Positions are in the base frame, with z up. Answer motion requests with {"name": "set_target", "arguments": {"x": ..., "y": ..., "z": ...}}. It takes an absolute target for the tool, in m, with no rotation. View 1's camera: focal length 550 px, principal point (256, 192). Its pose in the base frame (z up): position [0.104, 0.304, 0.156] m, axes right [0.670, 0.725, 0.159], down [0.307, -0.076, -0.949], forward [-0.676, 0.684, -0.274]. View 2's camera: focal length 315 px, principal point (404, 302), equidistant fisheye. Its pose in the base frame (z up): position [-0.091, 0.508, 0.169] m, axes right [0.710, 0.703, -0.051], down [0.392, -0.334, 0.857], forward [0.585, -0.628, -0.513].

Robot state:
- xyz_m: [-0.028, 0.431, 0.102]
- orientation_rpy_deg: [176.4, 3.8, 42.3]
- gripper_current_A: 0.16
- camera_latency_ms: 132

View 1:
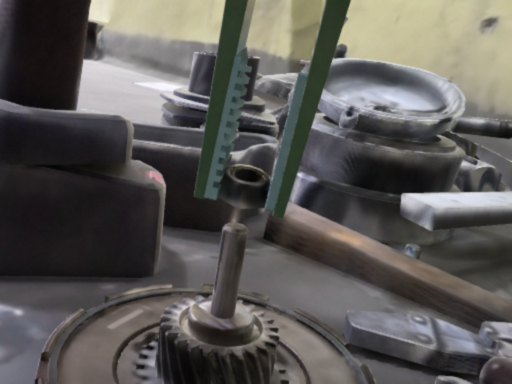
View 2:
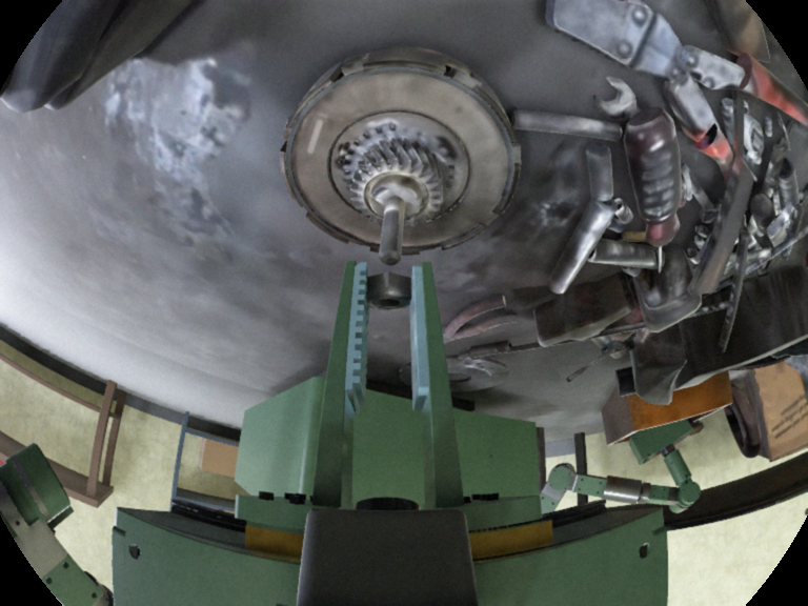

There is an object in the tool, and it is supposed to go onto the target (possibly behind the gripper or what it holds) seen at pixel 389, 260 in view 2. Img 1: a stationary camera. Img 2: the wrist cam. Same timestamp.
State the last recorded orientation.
[176.4, 3.8, 42.3]

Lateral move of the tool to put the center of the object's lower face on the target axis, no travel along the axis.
{"name": "set_target", "arguments": {"x": -0.028, "y": 0.430, "z": 0.102}}
